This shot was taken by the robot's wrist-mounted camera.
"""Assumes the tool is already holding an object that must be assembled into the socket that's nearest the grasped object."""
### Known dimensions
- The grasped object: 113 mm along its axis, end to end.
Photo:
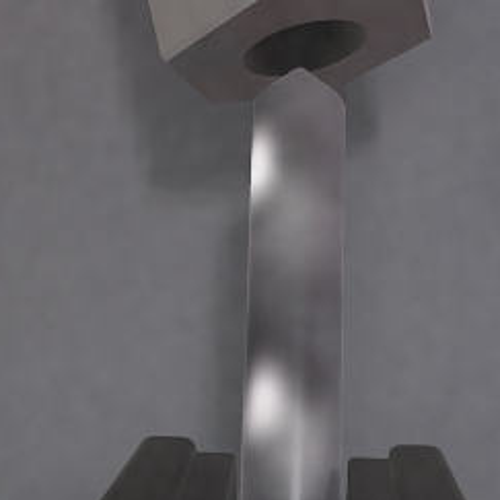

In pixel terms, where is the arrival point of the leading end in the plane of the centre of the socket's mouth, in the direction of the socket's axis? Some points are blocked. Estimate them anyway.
(293, 38)
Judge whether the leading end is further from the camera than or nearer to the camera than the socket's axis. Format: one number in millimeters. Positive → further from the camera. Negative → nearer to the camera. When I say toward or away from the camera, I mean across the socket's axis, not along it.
-3
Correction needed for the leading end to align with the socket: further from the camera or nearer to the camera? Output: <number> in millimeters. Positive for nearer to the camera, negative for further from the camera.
-3
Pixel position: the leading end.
(300, 70)
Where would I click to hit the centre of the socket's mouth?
(304, 49)
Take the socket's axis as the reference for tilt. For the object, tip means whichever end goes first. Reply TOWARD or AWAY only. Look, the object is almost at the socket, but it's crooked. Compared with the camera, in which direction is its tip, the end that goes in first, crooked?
AWAY
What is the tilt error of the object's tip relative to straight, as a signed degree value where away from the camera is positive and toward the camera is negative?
+14°
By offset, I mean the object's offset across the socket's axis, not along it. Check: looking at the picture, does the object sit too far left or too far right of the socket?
Too far left
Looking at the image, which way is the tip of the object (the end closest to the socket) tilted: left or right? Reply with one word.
right
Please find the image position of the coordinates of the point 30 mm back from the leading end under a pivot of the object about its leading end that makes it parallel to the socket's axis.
(372, 408)
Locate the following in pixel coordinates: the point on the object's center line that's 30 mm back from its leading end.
(292, 406)
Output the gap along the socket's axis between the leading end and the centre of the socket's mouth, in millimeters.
3 mm
